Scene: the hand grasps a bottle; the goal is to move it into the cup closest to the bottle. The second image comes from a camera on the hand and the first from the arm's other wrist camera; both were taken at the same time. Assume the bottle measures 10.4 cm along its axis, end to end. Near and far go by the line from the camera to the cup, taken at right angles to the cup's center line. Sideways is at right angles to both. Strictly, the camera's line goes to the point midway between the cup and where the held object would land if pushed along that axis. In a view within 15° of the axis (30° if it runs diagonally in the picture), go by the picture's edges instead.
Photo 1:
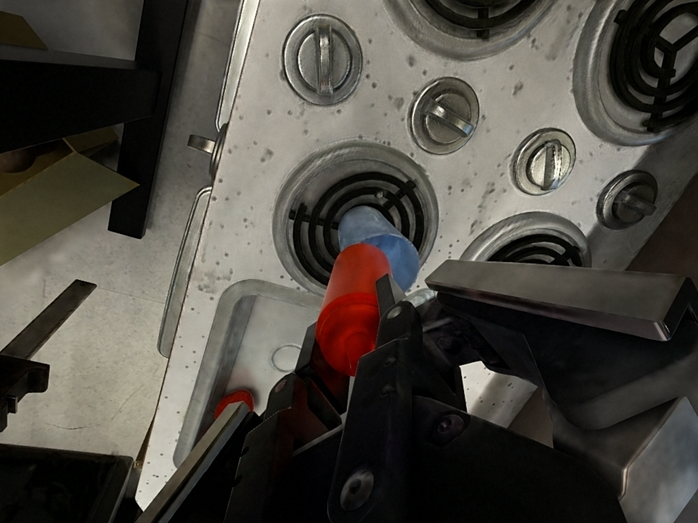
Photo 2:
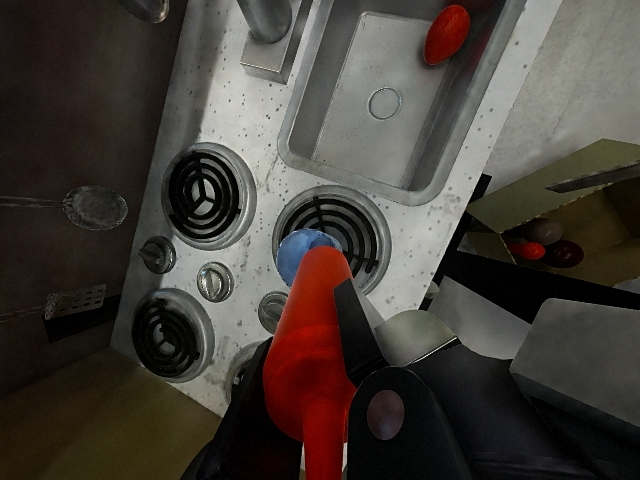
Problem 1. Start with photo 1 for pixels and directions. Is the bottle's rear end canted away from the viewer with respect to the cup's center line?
no
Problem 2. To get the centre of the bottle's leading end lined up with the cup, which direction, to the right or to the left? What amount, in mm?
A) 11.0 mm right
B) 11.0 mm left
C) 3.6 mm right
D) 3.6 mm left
A
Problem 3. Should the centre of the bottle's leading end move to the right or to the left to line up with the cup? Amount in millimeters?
11.0 mm right
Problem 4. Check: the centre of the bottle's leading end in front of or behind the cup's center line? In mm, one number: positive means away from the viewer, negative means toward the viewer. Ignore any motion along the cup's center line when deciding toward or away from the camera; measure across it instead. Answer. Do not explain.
-8.6
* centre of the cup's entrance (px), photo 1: (382, 269)
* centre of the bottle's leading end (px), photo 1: (361, 270)
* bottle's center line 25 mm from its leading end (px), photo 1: (361, 284)
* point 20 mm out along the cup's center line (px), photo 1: (390, 286)
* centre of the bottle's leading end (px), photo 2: (323, 268)
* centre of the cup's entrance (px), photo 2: (307, 261)
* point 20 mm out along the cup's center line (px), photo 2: (298, 267)
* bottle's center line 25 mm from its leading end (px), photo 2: (323, 285)
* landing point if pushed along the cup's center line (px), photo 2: (325, 266)
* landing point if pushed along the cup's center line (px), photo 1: (360, 266)
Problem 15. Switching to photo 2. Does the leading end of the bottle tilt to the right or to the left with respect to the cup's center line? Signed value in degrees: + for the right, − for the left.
-11.1
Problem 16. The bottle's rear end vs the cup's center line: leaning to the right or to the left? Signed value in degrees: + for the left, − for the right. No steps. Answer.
-11.1
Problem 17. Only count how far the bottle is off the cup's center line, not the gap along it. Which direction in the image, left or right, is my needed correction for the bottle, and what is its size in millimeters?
Left, 13.6 mm
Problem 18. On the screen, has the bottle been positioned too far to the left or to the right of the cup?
It has been positioned too far to the right.
